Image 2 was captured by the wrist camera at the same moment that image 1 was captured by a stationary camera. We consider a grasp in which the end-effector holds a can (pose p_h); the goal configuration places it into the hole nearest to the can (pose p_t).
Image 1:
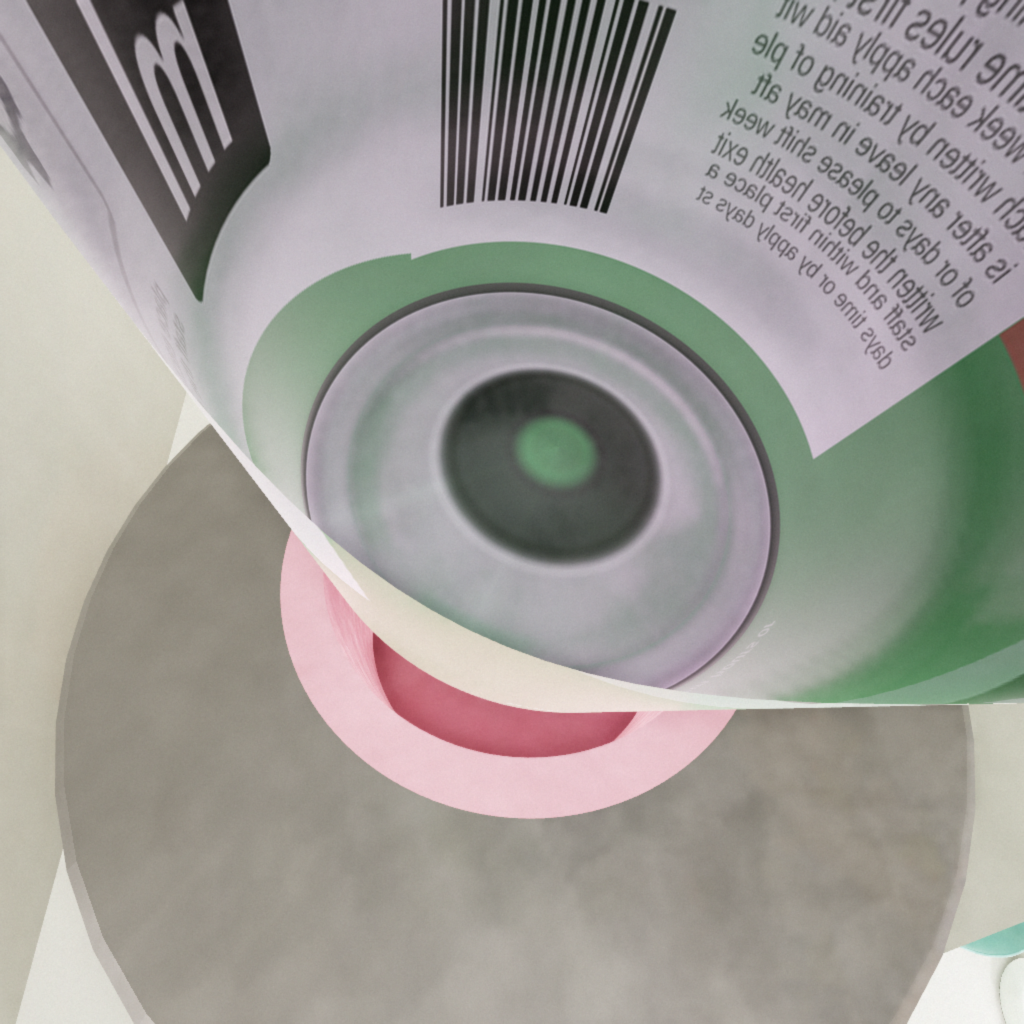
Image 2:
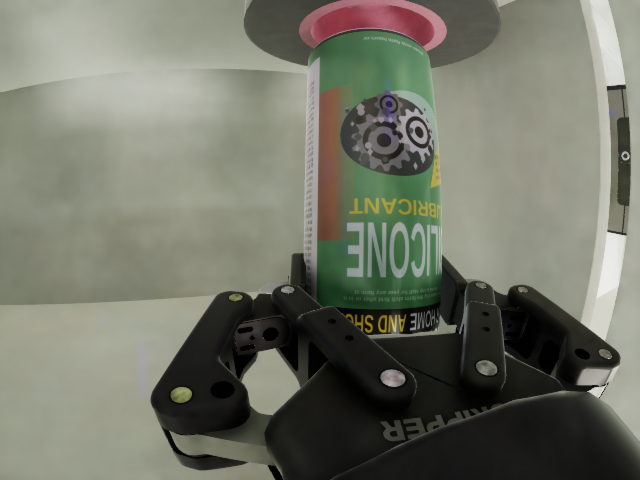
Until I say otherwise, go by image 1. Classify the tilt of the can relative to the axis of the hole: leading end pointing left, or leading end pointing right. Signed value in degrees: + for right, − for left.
-8
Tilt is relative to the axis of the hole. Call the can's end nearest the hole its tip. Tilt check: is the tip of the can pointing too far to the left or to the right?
left
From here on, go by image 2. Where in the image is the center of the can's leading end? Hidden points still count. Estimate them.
(368,61)
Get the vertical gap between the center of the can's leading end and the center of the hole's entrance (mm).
17.8 mm
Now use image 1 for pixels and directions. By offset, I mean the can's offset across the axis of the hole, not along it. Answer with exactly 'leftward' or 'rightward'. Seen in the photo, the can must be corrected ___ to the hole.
leftward
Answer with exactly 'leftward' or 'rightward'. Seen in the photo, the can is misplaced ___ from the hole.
rightward
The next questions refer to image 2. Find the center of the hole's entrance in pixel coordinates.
(373,34)
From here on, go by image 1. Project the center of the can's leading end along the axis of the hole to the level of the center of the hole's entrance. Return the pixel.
(539,530)
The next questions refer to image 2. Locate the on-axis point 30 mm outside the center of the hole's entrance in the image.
(374,82)
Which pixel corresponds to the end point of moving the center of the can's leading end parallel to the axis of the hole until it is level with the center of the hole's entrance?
(367,33)
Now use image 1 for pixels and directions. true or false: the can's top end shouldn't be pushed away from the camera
false
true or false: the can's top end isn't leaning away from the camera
true
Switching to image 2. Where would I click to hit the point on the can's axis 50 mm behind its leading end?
(372,145)
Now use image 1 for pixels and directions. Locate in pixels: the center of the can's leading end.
(550,465)
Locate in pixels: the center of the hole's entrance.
(525,536)
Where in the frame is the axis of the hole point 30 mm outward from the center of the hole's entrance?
(539,407)
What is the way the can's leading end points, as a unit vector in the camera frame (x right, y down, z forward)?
[-0.16, 0.41, 0.90]
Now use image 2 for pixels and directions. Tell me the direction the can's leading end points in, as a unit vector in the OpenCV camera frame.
[0.01, -1.00, 0.03]
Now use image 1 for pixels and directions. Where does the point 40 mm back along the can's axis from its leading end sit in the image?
(695,152)
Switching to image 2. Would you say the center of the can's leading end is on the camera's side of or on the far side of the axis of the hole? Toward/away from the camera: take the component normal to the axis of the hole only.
Camera's side
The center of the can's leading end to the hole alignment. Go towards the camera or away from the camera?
Away
